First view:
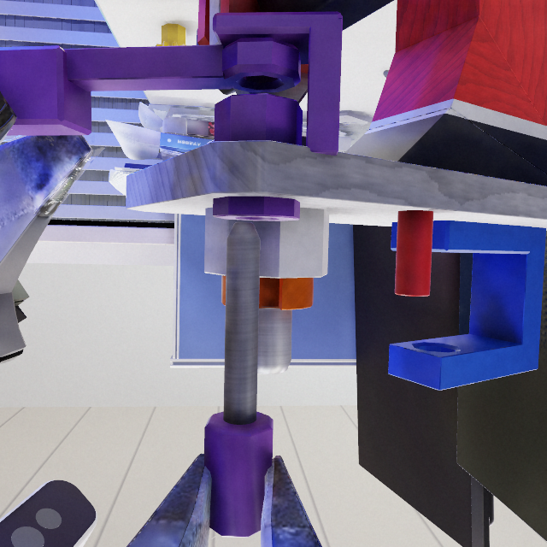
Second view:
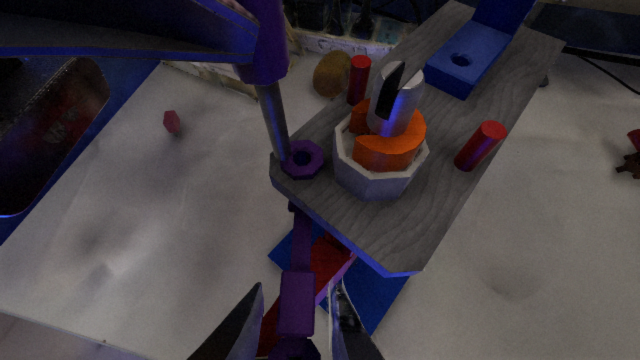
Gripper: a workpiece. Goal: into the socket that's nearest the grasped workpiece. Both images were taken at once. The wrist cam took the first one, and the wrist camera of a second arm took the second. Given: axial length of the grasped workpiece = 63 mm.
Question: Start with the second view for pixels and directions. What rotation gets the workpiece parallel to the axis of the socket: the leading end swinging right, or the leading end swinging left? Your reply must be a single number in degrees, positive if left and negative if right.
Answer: 1
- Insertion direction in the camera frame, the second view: [0.00, 0.50, 0.87]
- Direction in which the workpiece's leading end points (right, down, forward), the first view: [0.02, -1.00, -0.04]
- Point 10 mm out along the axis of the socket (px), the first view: [255, 263]
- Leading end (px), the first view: [243, 222]
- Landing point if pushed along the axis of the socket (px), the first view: [244, 216]
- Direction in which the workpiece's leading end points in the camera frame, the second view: [0.02, 0.50, 0.86]
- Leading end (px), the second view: [284, 157]
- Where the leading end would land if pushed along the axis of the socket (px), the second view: [284, 159]
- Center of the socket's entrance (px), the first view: [256, 218]
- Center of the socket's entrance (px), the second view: [301, 156]
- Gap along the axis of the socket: 1 mm
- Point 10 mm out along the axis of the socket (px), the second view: [300, 141]
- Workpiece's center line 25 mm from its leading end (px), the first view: [241, 342]
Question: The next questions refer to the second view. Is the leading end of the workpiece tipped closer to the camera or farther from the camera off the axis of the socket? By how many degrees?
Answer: 1 degree closer
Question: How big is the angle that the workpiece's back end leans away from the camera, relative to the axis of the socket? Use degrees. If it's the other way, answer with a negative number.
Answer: 1
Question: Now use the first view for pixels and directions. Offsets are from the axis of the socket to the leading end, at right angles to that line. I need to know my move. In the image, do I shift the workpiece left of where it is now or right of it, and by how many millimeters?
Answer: Right of it, 3 mm
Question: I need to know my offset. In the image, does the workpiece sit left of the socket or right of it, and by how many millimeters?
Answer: Left of it, 3 mm
